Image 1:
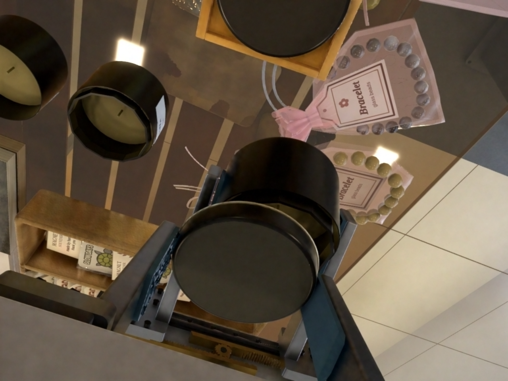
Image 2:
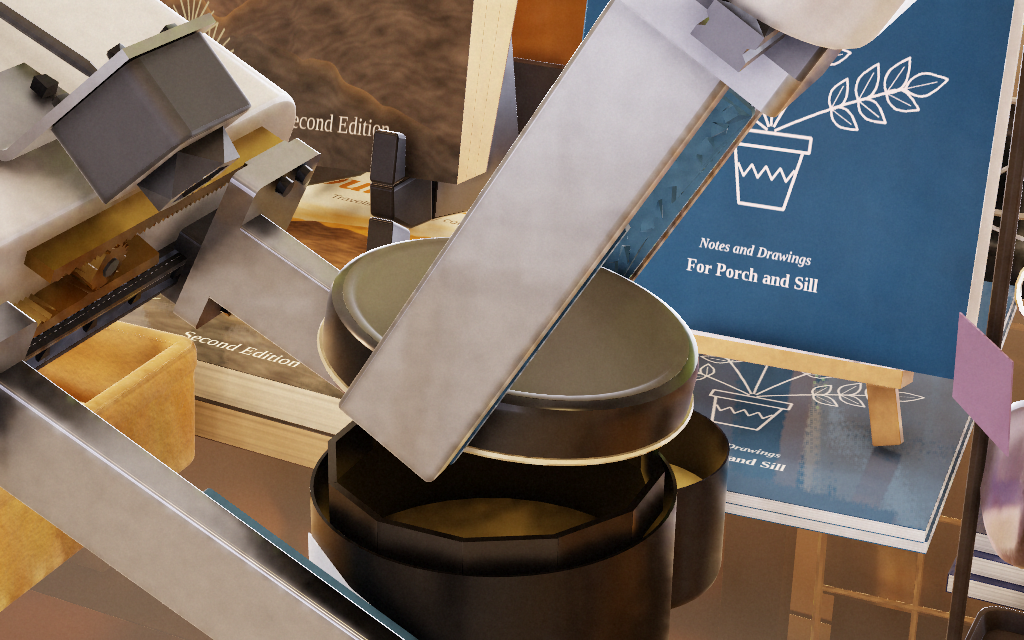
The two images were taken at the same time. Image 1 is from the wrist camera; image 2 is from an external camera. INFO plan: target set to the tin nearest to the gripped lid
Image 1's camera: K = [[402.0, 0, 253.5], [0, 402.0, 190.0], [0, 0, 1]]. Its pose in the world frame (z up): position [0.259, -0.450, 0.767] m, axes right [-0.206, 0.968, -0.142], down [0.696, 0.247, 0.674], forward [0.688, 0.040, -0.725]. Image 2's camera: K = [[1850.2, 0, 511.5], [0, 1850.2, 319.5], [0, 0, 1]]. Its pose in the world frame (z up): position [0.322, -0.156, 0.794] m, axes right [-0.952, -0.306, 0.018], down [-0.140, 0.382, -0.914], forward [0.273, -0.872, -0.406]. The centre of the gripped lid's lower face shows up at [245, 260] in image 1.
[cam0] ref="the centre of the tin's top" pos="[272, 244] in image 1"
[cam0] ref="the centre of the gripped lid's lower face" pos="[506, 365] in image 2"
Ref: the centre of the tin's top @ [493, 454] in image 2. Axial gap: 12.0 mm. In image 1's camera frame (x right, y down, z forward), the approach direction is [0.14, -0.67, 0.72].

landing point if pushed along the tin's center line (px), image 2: [505, 426]
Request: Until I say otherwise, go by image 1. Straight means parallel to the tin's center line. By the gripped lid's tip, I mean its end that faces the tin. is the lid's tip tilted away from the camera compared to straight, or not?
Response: yes
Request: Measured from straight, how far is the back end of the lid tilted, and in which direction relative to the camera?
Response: 10°, toward the camera
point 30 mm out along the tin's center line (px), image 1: [264, 297]
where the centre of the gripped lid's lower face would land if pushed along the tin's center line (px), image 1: [249, 240]
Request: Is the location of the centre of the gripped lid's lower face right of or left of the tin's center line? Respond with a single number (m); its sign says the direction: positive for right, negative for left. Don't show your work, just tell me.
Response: -0.0112
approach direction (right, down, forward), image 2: [-0.02, 0.91, 0.41]
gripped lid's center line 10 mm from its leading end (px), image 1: [242, 275]
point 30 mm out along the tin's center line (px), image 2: [495, 296]
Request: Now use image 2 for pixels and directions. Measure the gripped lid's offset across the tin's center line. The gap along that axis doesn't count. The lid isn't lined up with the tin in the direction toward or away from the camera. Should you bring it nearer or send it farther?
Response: Nearer
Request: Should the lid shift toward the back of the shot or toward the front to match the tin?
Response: Toward the front
